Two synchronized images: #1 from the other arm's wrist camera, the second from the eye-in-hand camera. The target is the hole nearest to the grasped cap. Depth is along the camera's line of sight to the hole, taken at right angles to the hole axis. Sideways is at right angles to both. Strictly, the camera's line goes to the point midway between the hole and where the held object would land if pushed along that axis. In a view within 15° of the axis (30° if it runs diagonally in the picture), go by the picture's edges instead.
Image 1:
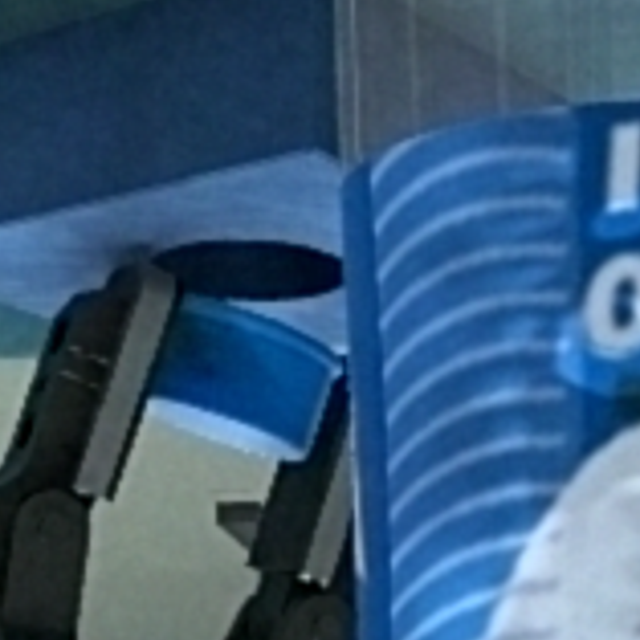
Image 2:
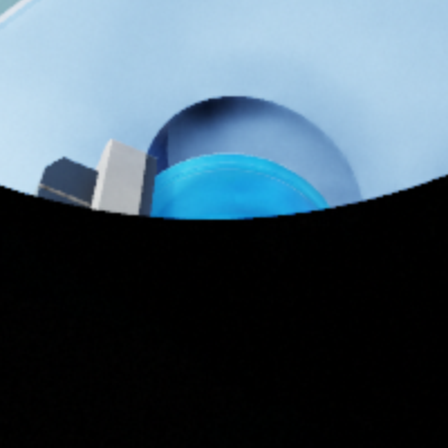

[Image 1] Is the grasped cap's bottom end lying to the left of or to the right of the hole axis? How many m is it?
left, 0.0001 m

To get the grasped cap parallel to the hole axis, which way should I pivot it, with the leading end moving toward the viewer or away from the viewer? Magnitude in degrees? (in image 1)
away, 3°

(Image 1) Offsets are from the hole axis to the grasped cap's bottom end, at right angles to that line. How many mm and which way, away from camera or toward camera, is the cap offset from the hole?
2.9 mm toward the camera.

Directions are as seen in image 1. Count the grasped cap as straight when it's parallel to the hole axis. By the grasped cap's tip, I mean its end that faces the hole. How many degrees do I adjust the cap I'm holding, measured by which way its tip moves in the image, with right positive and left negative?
-18°

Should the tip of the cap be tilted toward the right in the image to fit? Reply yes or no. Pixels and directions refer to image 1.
no
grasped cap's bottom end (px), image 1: (251, 328)
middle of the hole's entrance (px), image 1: (251, 271)
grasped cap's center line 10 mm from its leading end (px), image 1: (232, 385)
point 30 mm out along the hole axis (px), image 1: (251, 450)
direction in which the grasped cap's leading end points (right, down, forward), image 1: [0.30, -0.95, 0.06]
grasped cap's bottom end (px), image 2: (229, 255)
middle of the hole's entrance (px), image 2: (250, 202)
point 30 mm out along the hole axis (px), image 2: (182, 315)
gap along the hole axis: 0.0104 m
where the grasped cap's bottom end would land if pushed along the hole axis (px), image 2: (250, 219)
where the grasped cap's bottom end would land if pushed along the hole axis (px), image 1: (250, 265)
